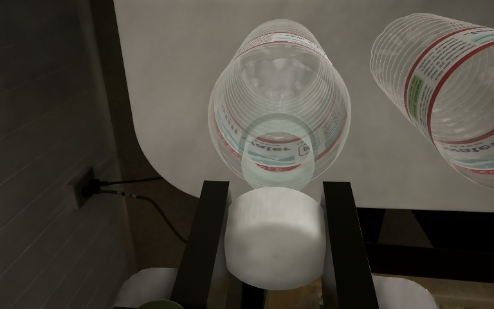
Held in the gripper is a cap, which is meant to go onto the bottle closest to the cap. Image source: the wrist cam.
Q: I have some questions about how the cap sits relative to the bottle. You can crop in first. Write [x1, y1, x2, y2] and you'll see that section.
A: [150, 79, 380, 309]
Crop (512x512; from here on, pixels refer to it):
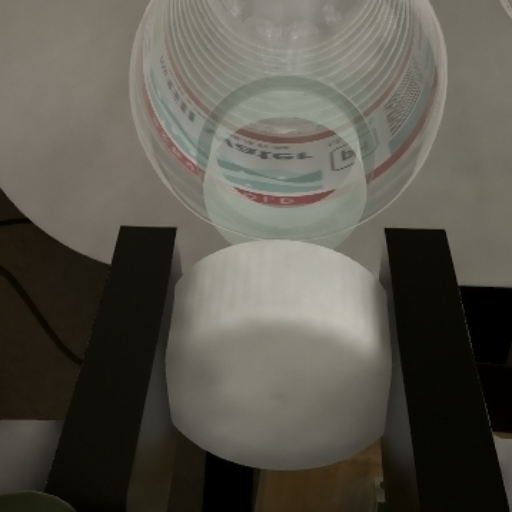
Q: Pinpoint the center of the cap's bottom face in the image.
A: (279, 326)
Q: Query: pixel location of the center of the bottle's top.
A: (284, 161)
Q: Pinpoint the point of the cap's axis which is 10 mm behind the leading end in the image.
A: (277, 393)
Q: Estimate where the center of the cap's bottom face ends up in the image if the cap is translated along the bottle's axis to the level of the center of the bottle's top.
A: (283, 190)
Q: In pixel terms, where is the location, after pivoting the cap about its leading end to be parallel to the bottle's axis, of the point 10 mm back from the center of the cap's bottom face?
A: (277, 381)
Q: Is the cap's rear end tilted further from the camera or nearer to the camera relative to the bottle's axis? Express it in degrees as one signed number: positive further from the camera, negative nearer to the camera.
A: +10.5
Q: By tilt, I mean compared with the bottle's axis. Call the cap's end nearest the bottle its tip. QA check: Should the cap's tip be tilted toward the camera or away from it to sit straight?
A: The tip should be tilted 10.5° away from the camera.
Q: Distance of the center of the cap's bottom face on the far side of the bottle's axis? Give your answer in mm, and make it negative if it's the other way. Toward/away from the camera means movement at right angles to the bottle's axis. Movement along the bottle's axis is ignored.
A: +5.2
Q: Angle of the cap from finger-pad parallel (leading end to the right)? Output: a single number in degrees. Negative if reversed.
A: -0.1
